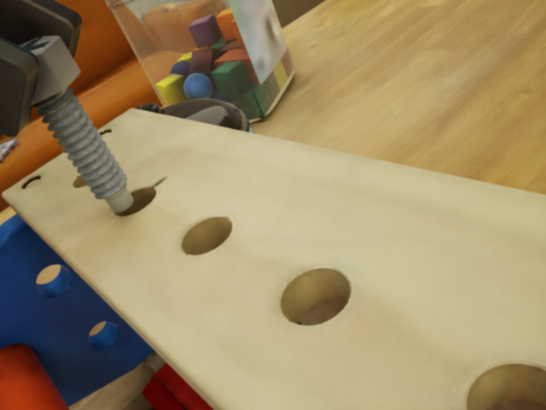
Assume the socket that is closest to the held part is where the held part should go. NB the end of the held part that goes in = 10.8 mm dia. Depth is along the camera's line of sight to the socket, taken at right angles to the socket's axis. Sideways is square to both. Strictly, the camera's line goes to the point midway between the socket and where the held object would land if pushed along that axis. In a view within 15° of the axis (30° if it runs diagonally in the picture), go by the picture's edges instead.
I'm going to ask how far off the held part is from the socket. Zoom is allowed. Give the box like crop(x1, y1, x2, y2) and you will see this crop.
crop(10, 130, 190, 310)
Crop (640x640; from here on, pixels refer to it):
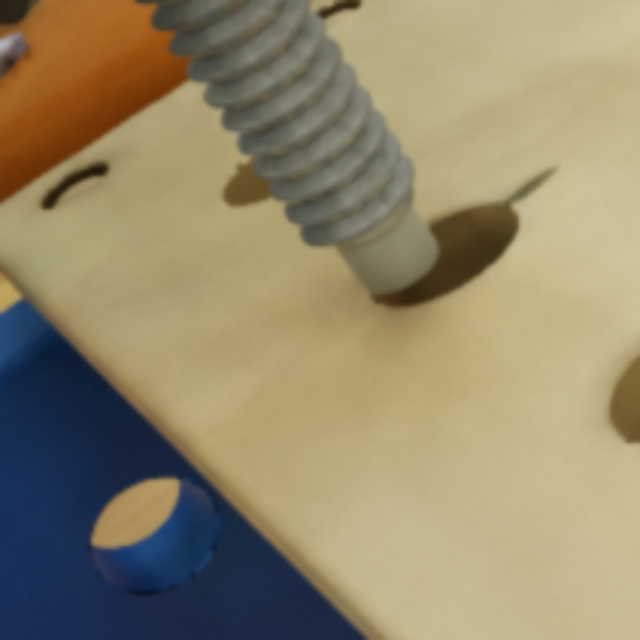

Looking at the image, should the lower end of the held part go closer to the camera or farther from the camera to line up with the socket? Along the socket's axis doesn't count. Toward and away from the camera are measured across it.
Farther

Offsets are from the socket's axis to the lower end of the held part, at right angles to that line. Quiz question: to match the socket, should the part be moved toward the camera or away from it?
Away from it

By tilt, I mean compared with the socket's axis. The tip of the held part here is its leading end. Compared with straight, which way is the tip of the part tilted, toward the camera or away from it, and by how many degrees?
Away from the camera, 4°

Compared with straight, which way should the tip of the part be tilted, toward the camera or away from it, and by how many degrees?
Toward the camera, 4°

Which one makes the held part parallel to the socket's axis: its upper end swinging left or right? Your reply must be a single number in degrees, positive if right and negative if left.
-1

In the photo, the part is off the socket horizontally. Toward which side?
The left side
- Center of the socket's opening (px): (445, 252)
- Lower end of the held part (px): (402, 269)
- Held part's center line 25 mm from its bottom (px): (247, 34)
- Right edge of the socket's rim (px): (514, 209)
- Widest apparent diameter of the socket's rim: 164 px
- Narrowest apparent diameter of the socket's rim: 69 px
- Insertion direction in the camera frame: [0.34, 0.76, 0.56]
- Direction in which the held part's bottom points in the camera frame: [0.29, 0.74, 0.61]
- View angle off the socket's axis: 65°
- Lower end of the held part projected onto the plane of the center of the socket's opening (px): (414, 286)
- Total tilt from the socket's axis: 4°
